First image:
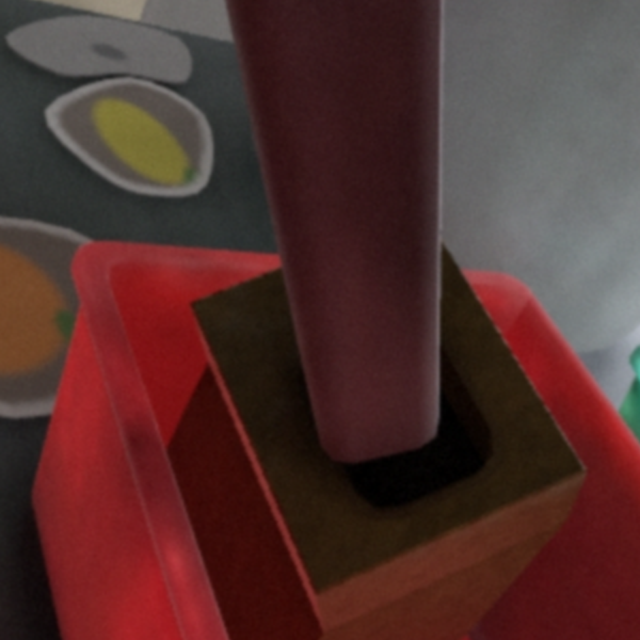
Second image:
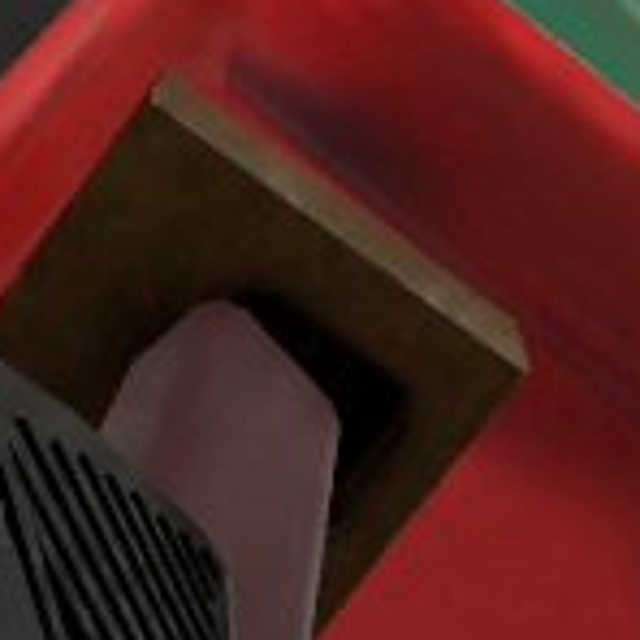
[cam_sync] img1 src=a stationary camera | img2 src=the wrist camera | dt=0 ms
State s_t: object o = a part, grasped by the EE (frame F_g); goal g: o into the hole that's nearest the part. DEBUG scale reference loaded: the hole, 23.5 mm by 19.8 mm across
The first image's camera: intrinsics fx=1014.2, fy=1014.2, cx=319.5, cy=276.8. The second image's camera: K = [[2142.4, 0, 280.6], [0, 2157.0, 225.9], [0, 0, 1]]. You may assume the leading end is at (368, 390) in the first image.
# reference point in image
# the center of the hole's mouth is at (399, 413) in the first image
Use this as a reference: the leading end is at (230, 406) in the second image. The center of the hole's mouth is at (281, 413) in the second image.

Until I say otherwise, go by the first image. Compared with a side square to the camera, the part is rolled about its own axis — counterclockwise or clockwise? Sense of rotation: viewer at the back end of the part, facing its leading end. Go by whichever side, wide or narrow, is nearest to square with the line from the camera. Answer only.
counterclockwise
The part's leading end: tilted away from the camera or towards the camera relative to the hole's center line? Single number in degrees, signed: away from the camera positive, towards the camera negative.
-1.5
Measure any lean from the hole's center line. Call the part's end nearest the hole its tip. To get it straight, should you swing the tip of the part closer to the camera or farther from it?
farther
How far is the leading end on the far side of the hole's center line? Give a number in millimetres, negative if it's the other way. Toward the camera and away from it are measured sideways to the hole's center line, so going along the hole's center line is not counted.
+3.2
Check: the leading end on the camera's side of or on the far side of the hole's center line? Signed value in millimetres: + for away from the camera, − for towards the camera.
+3.2
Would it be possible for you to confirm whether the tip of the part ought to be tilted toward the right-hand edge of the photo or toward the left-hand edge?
It ought to be tilted toward the left-hand edge.
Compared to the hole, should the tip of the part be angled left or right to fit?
Left.
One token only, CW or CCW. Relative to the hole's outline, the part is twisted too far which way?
CW
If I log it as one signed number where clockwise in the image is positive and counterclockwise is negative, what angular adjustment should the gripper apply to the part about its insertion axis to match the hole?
-11.5°
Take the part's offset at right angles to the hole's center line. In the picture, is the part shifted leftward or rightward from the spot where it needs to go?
It's shifted leftward.
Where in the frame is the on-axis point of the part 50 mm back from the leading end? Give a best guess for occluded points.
(342, 144)
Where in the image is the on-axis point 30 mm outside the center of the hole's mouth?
(401, 296)
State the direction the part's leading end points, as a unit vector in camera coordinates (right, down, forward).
[0.09, 0.57, 0.82]
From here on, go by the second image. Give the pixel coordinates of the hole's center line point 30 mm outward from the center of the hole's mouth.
(271, 520)
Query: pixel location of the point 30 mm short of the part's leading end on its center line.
(198, 509)
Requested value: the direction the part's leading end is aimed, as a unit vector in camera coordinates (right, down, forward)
[0.07, -0.22, 0.97]
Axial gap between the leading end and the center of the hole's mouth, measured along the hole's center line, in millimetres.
0.5 mm
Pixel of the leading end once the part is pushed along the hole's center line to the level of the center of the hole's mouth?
(230, 405)
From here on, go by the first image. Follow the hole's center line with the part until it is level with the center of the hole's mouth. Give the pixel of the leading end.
(368, 392)
